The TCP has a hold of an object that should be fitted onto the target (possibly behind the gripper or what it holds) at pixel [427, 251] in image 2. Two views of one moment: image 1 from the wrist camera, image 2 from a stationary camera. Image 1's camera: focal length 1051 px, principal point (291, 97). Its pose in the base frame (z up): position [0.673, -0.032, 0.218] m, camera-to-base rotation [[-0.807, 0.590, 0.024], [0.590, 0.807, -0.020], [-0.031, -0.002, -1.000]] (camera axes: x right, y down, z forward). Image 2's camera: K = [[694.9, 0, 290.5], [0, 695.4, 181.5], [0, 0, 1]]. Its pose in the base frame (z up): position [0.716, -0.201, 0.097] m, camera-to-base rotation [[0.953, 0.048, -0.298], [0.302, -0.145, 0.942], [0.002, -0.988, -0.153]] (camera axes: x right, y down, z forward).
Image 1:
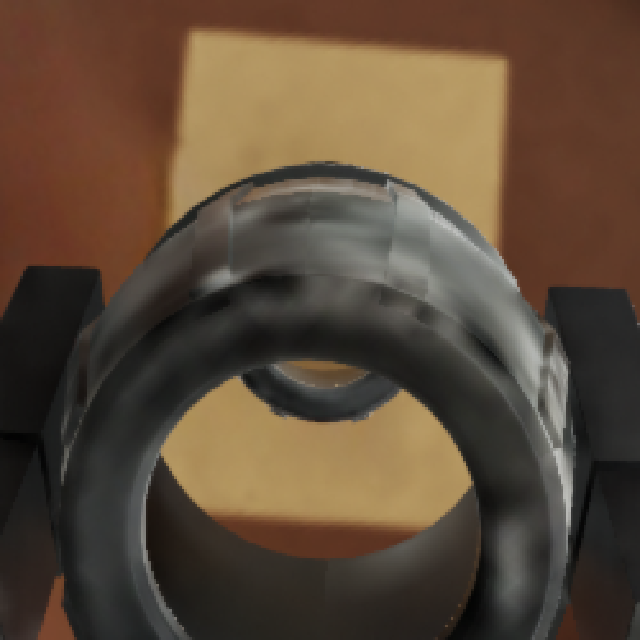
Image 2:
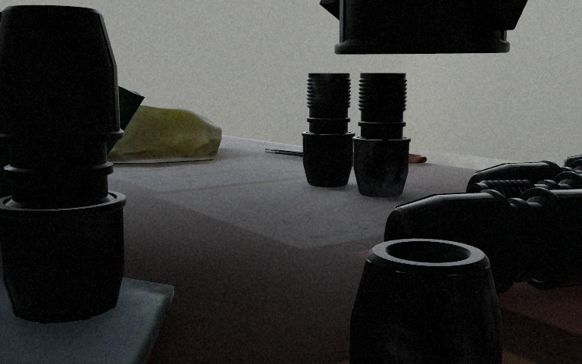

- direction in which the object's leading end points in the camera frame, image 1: [0.05, 0.03, 1.00]
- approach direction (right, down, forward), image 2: [0.00, 0.99, 0.15]
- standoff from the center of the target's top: 56.4 mm
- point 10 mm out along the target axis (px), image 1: (324, 333)
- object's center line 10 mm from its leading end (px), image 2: (420, 15)
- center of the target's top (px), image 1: (324, 320)
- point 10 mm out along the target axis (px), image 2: (428, 217)
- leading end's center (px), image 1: (323, 375)
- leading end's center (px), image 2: (420, 53)
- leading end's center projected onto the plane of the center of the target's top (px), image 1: (323, 285)
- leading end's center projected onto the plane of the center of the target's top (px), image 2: (414, 254)

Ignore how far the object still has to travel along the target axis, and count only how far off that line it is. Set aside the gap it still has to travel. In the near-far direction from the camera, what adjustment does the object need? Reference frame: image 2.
Move it farther from the camera.

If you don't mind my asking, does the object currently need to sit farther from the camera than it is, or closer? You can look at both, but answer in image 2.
farther

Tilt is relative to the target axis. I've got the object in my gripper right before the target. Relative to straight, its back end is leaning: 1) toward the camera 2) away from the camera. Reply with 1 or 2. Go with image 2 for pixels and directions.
1

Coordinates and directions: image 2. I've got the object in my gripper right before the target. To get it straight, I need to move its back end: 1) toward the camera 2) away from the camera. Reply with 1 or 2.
2
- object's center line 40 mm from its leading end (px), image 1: (311, 505)

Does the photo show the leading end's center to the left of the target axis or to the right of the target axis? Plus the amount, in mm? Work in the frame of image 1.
left, 0.2 mm
